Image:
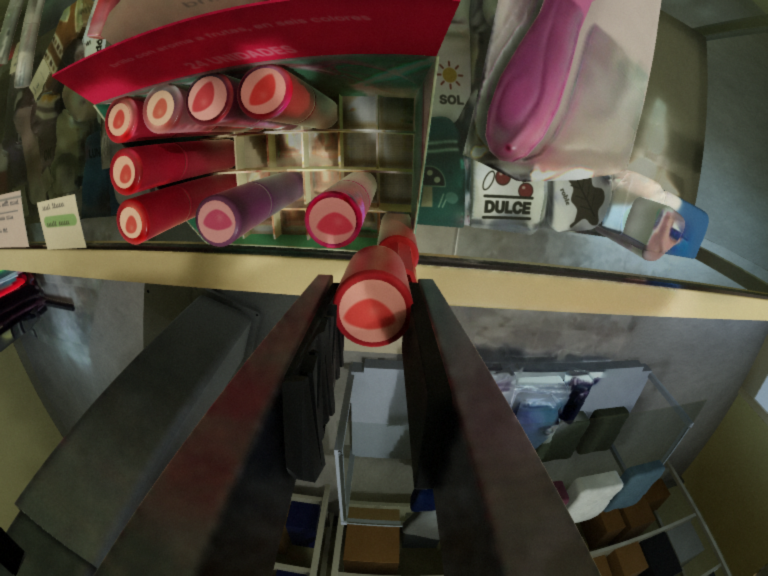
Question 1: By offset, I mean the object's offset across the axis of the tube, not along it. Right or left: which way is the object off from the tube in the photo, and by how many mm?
Left, 7 mm

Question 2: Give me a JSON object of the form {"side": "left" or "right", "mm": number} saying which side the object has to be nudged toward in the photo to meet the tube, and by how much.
{"side": "right", "mm": 7}

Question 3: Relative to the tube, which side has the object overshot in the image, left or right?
Left

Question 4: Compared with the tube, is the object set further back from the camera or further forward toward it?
Further forward

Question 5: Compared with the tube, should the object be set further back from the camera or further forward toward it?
Further back

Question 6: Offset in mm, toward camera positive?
6 mm

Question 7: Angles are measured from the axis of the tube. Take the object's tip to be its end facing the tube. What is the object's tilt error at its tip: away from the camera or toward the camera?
The tip is off by 7° away from the camera.

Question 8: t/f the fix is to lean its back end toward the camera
false

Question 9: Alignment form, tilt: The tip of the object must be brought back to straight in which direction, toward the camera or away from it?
The tip must be brought back 7° toward the camera.
